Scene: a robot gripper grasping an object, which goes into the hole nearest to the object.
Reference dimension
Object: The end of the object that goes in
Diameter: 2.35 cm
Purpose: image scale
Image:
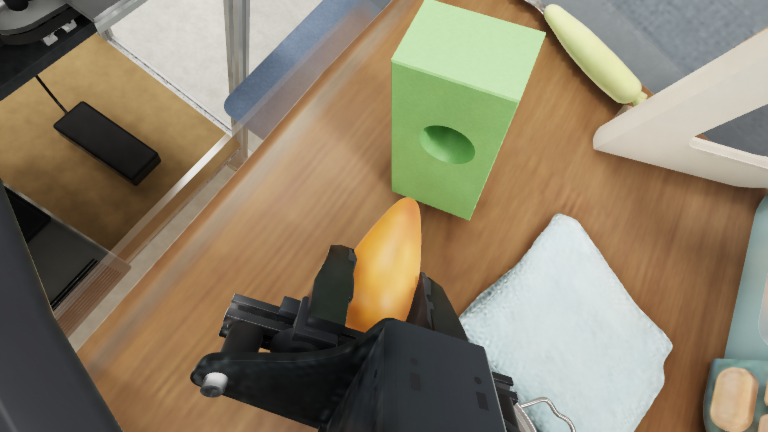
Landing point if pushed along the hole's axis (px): (432, 151)

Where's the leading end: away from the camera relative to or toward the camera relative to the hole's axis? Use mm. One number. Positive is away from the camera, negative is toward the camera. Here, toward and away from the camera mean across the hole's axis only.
9
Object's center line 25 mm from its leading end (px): (390, 253)
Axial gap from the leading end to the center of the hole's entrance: 25 mm

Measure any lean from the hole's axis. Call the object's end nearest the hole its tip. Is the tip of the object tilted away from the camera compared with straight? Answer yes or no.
no

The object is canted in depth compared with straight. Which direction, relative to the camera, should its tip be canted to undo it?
Away from the camera
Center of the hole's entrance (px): (446, 145)

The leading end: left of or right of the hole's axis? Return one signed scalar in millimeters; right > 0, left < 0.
-4

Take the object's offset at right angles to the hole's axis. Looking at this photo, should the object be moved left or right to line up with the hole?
It should be moved right.
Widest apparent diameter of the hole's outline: 59 px
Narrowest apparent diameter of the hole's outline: 33 px

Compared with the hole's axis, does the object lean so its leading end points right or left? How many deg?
Left, 3.5°

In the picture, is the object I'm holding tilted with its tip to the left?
Yes
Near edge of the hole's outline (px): (454, 129)
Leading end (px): (411, 198)
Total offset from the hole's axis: 10 mm
